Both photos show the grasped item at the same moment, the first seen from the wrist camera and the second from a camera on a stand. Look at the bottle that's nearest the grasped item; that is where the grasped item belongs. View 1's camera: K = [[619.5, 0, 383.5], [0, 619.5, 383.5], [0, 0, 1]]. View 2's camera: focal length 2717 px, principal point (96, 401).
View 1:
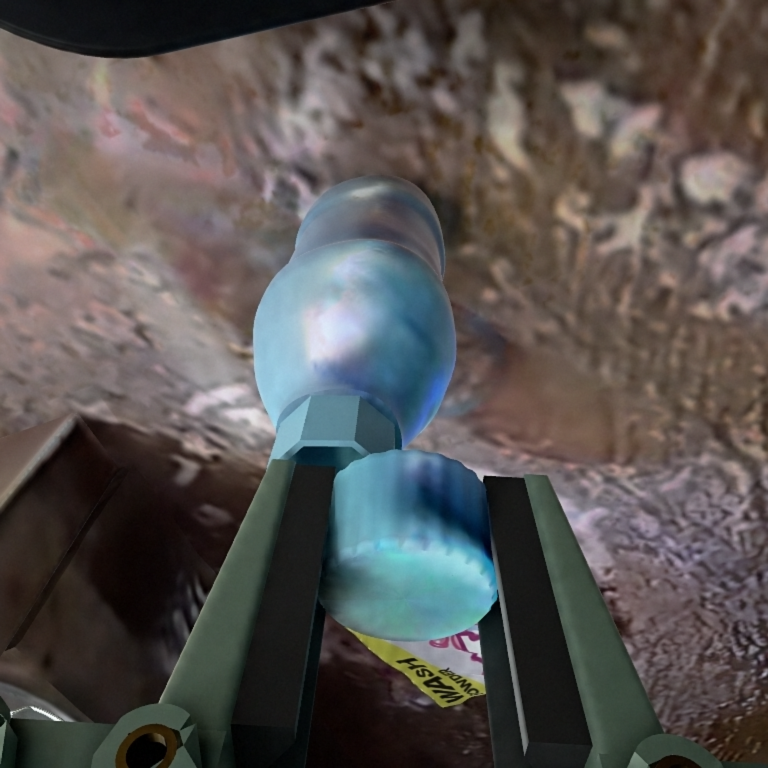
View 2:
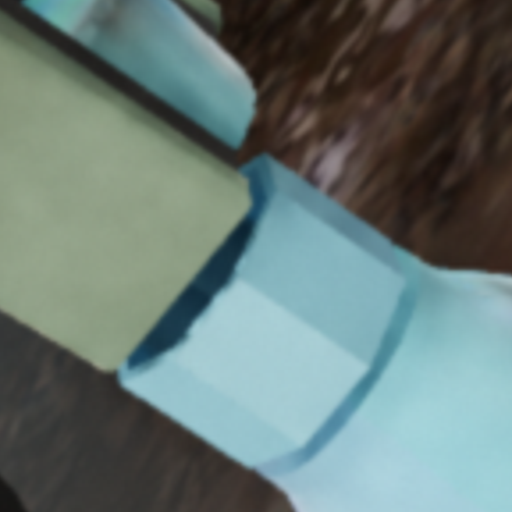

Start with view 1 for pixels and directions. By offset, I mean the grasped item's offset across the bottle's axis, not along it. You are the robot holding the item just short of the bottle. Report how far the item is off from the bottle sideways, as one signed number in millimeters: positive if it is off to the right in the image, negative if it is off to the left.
+15.0 mm
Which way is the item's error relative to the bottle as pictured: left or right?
Right
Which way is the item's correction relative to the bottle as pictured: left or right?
Left
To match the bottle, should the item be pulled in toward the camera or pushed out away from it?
Pushed out
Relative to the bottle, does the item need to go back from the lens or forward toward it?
Back from the lens, 1.7 mm.
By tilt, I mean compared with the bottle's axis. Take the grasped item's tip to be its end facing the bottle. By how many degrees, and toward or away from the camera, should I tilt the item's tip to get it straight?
10 degrees, away from the camera.
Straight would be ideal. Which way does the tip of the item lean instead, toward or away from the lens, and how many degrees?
Toward the lens, 10°
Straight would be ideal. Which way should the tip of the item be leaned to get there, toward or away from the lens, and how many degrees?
Away from the lens, 10°
